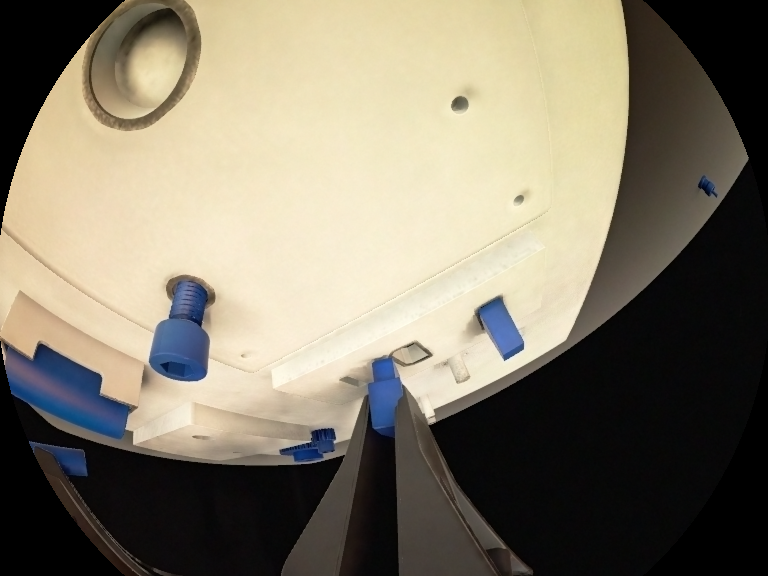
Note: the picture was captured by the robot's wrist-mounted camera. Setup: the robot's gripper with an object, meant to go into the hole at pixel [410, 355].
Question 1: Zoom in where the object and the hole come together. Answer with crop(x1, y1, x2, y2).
crop(310, 290, 460, 440)
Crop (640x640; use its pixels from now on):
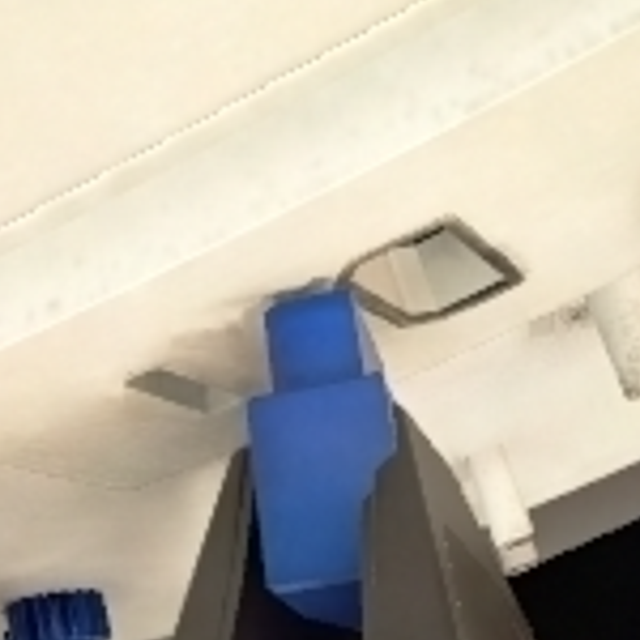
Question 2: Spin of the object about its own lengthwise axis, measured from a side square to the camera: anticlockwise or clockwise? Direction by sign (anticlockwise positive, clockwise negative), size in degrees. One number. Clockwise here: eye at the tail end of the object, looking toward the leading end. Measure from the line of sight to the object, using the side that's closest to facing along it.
+9
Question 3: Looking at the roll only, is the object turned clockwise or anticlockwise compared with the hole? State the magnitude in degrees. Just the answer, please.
Clockwise, 16 degrees
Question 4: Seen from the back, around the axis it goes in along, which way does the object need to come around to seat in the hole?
Counterclockwise
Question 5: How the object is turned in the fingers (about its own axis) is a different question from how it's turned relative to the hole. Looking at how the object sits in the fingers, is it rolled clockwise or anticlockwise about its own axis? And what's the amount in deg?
Clockwise, 16 degrees
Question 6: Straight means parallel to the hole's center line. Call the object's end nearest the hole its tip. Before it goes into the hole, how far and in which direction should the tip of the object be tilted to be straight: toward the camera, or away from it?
6° toward the camera
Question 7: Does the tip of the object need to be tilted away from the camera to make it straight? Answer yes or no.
no
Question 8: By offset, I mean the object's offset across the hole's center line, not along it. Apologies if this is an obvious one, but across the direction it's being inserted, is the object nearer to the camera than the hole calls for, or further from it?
nearer
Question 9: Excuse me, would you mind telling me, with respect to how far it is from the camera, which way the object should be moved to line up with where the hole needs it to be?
Farther from the camera
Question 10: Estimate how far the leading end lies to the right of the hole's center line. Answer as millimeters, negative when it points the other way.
-11.0
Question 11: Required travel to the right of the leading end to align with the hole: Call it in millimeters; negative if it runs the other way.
+11.0
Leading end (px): [325, 337]
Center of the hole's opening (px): [429, 280]
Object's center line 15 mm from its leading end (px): [347, 486]
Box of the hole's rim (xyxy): [348, 228, 510, 318]
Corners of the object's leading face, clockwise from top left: [259, 306], [349, 286], [383, 363], [303, 379]
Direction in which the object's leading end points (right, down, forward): [-0.13, -0.72, 0.69]
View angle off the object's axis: 64 degrees
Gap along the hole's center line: 3.1 mm
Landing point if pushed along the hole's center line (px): [316, 308]
